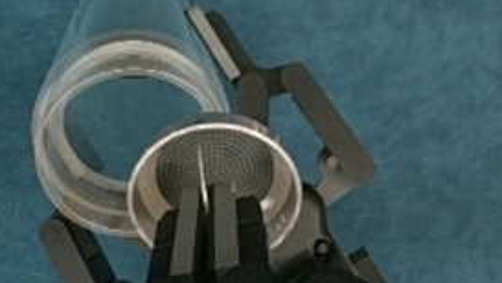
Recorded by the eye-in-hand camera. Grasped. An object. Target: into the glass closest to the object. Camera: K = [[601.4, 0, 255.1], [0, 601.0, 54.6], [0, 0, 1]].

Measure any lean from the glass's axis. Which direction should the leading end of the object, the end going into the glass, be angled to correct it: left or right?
left
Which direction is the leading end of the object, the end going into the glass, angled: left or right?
right
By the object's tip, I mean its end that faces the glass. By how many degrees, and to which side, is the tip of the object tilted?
7° to the right
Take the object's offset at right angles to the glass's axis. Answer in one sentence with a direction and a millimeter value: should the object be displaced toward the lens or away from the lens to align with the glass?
It should be displaced 3.9 mm toward the lens.
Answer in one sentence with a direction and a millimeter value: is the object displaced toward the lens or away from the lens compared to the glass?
It is displaced 3.9 mm away from the lens.
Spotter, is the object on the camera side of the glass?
No
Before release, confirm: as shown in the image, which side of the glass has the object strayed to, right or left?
Right
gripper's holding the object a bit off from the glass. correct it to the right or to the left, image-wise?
to the left
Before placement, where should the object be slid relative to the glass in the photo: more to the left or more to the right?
It should be slid more to the left.
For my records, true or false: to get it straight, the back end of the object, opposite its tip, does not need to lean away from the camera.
True
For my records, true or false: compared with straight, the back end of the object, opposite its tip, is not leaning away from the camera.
False
